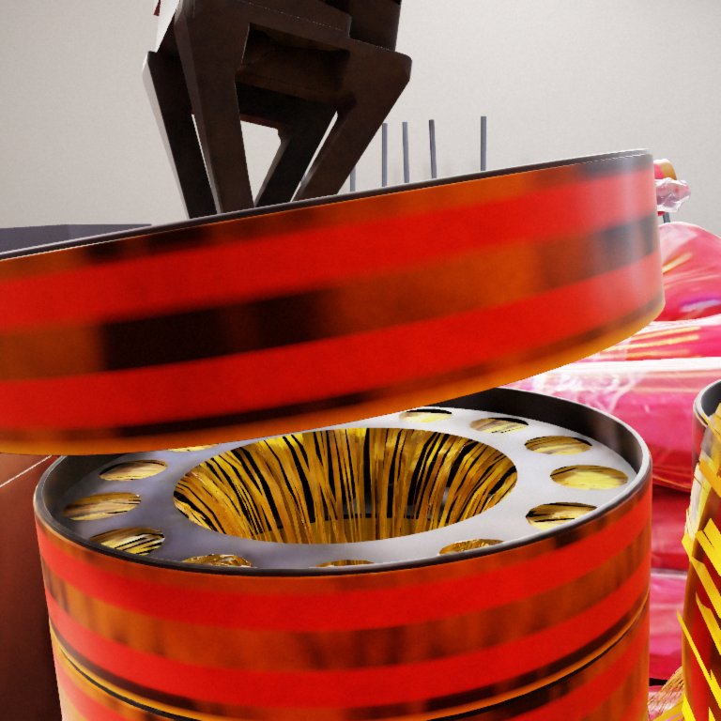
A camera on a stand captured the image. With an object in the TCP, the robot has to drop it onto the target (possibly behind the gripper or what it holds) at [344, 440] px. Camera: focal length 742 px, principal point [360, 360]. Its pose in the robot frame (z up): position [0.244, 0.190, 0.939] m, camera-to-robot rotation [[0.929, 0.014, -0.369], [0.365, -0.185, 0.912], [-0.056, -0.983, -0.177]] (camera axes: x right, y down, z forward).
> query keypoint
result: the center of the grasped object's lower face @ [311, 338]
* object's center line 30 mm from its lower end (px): [290, 219]
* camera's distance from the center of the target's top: 21.6 cm
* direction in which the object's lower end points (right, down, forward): [0.16, 0.97, 0.20]

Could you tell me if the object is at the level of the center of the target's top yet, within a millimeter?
no
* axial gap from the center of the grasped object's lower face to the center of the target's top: 33 mm
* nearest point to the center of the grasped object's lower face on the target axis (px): [337, 326]
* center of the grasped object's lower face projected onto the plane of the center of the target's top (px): [320, 465]

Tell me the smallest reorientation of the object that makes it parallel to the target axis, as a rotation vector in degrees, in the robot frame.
[-3, 5, 0]

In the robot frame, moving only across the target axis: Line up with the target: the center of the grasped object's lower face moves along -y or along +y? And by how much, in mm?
+y, 22 mm

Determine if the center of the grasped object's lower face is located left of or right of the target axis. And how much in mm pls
left, 7 mm

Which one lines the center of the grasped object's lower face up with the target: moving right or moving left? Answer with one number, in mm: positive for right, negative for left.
+7

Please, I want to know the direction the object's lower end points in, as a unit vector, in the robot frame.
[0.09, 0.06, -0.99]

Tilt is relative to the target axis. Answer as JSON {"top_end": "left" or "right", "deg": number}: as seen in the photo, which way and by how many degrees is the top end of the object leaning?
{"top_end": "left", "deg": 6}

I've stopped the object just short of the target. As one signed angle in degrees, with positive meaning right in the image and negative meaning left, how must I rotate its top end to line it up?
6°

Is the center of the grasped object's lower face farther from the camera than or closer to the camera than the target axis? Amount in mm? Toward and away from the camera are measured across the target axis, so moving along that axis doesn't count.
closer, 21 mm

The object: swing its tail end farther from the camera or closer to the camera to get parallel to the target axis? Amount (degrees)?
farther, 1 degree

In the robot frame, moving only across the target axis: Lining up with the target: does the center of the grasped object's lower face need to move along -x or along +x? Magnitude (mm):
-x, 2 mm
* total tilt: 6 degrees
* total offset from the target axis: 22 mm
